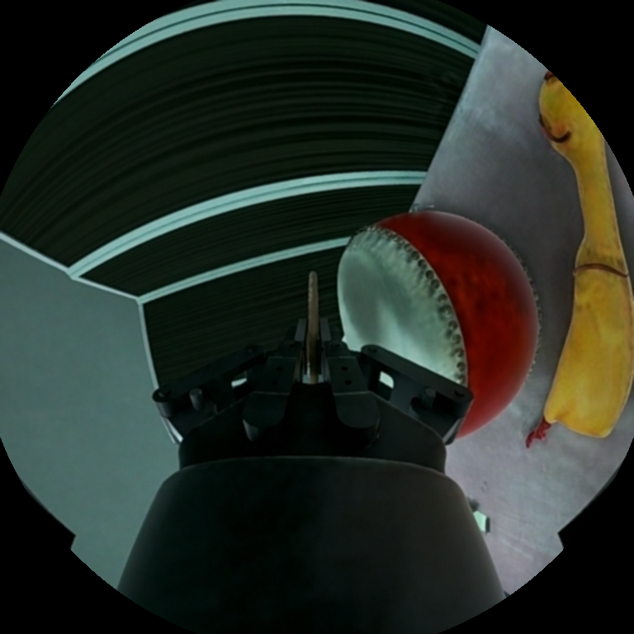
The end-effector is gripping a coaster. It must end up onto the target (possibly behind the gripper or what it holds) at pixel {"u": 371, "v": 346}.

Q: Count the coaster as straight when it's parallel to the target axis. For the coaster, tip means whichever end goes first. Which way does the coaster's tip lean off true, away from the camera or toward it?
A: Toward
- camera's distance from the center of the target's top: 22.3 cm
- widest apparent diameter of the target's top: 204 px
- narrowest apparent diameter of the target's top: 76 px
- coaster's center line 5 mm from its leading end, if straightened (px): [311, 363]
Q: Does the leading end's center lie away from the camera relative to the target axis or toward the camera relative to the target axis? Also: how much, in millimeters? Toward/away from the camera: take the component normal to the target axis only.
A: Can't tell exactly from this view: probably between 13.0 mm toward and 0.0 mm. A closer look or another angle would help.
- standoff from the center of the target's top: 54.2 mm
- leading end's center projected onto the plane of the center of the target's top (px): [372, 344]
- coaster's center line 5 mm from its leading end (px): [310, 361]
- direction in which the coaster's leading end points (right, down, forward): [1.00, -0.01, 0.02]
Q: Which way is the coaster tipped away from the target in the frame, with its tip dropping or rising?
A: dropping
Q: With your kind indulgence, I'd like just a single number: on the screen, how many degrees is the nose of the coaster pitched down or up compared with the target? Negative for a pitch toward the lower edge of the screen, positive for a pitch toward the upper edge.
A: -16°
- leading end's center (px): [316, 361]
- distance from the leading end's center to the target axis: 3.8 mm
